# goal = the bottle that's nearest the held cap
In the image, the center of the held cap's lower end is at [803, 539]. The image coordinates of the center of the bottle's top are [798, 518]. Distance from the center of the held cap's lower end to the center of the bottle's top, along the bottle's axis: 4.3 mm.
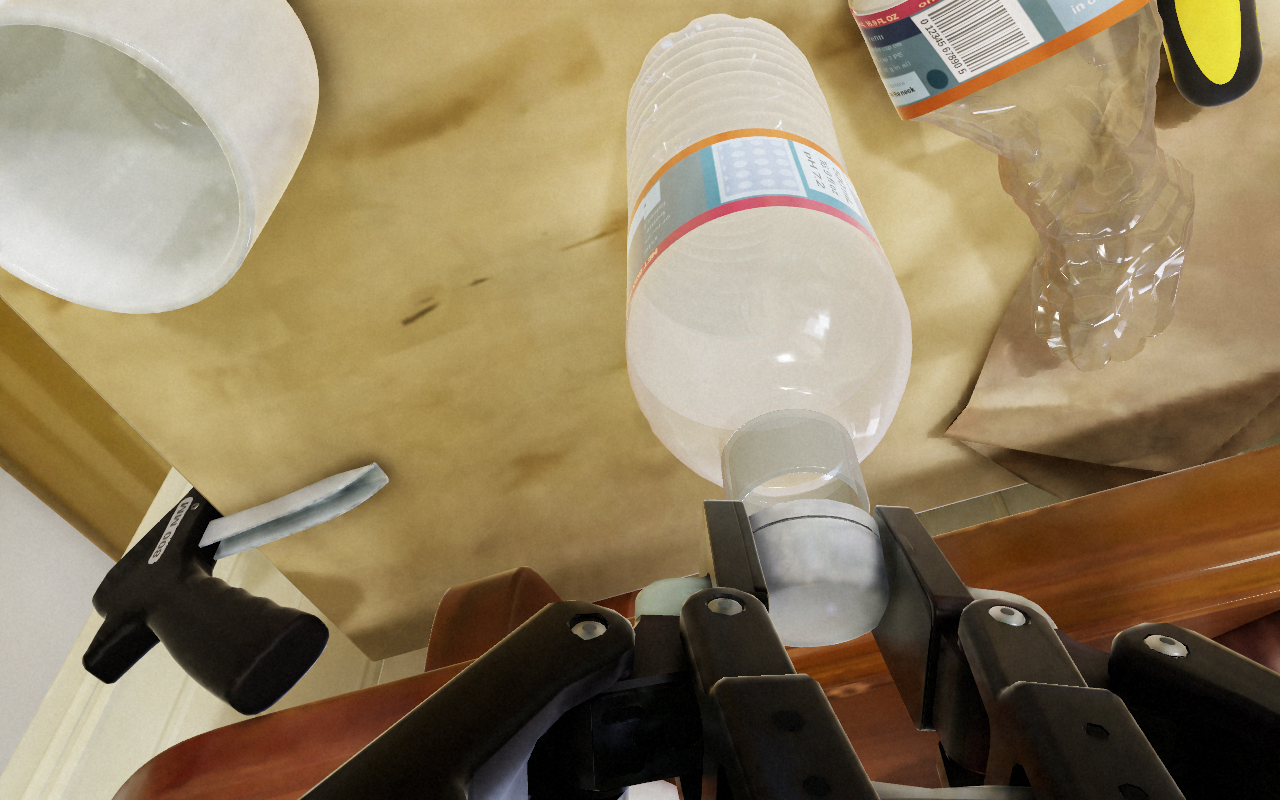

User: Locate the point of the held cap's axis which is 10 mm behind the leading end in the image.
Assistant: [810, 588]
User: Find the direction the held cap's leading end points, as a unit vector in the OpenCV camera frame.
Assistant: [0.00, -0.76, 0.65]
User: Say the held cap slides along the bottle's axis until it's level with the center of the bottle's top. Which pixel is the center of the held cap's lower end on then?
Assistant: [800, 521]
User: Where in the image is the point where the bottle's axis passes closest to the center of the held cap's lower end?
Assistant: [802, 535]
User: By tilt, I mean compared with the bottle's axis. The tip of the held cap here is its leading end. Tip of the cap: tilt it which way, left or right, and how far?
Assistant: 3° to the left
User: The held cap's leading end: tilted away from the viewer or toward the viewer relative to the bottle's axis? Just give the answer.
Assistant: Toward
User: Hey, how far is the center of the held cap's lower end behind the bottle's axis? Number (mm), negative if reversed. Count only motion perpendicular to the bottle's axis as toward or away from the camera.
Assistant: 1.0
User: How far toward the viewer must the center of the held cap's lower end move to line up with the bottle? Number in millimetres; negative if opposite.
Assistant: 1.0
